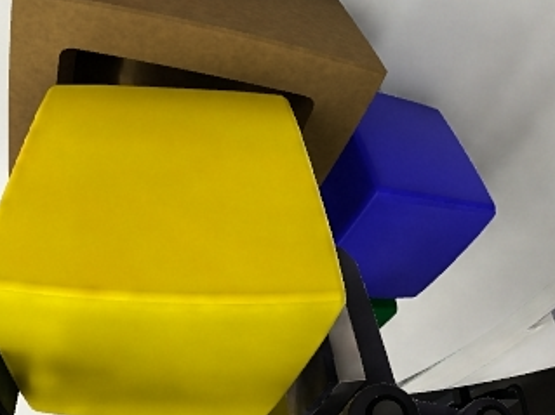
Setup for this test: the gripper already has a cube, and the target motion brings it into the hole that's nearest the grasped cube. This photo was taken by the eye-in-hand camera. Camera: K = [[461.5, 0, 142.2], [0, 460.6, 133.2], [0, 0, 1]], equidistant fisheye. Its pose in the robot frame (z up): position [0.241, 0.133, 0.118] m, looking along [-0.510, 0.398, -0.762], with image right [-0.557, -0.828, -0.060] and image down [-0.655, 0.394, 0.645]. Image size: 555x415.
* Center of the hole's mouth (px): (165, 166)
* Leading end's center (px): (163, 176)
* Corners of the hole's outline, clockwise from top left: (60, 45), (320, 99), (237, 248), (45, 216)
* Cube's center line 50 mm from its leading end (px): (160, 382)
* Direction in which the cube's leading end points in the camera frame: [0.04, -0.60, 0.80]
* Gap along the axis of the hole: 2.7 mm
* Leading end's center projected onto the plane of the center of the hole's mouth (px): (164, 168)
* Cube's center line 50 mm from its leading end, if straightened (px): (154, 388)
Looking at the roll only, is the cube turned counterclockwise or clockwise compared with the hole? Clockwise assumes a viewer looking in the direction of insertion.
Counterclockwise
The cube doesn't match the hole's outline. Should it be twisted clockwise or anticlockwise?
clockwise
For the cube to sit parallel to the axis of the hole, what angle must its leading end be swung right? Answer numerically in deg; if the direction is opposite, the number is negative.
1.1
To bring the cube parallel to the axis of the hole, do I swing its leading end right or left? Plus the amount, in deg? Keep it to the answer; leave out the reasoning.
Right, 1.1 degrees
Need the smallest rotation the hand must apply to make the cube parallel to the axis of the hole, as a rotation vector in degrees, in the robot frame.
[-3, -2, 0]
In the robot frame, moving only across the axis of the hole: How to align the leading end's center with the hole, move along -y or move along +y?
-y
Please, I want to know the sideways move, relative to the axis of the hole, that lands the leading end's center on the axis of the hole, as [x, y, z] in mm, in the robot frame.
[0.2, -0.7, 0.0]
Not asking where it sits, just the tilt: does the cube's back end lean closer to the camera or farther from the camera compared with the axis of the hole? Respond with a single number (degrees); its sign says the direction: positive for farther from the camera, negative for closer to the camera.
-3.5
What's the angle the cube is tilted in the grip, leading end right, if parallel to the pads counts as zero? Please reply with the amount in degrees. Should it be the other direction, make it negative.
-0.1
